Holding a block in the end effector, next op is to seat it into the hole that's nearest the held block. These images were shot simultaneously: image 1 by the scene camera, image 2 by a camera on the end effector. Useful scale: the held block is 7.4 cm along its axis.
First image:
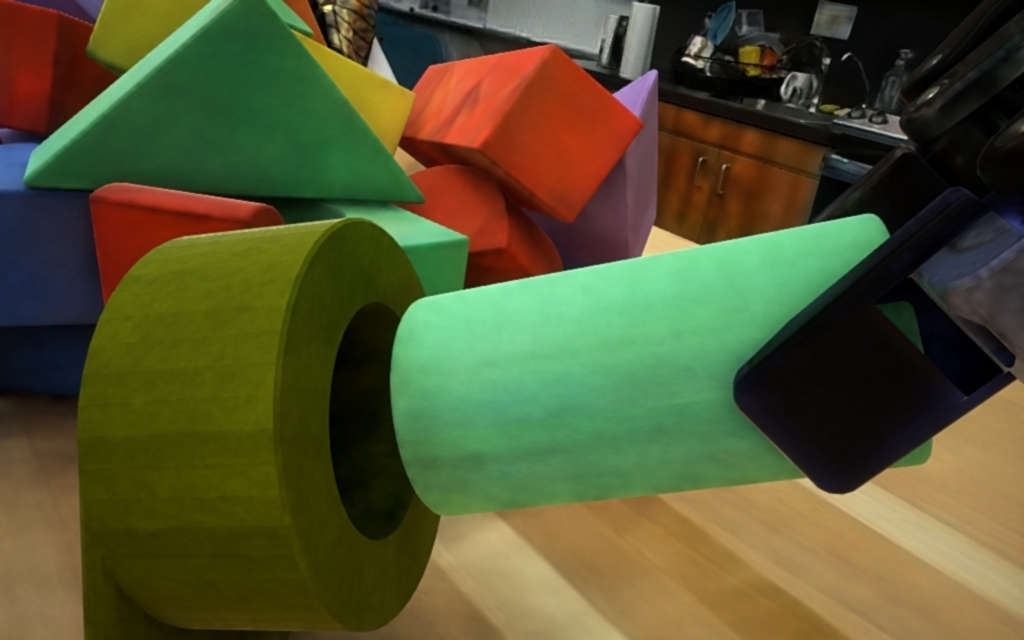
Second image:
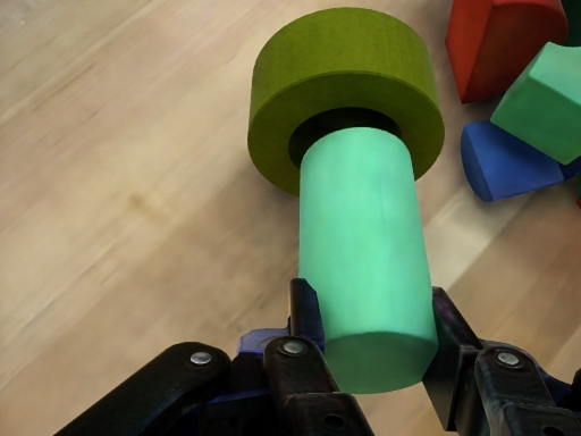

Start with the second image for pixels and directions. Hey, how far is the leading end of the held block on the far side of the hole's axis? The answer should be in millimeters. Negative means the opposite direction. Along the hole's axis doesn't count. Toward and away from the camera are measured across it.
0.0
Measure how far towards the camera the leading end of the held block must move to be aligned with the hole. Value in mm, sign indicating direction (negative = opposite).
0.0
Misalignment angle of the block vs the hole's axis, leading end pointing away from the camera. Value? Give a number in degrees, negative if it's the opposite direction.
6
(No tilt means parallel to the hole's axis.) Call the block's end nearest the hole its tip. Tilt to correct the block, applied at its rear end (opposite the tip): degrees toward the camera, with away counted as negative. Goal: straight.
-6°
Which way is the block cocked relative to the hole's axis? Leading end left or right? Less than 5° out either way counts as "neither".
neither
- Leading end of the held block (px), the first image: (435, 405)
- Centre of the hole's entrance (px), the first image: (382, 418)
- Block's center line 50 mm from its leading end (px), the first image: (734, 360)
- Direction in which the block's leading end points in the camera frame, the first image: [-0.94, 0.17, 0.29]
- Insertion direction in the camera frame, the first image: [-0.96, 0.07, 0.25]
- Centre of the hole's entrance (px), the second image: (344, 147)
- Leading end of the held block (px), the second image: (354, 166)
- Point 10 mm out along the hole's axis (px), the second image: (346, 169)
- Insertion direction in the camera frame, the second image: [0.02, -0.82, 0.57]
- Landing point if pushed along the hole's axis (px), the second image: (353, 146)
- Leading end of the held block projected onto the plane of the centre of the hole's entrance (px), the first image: (387, 407)
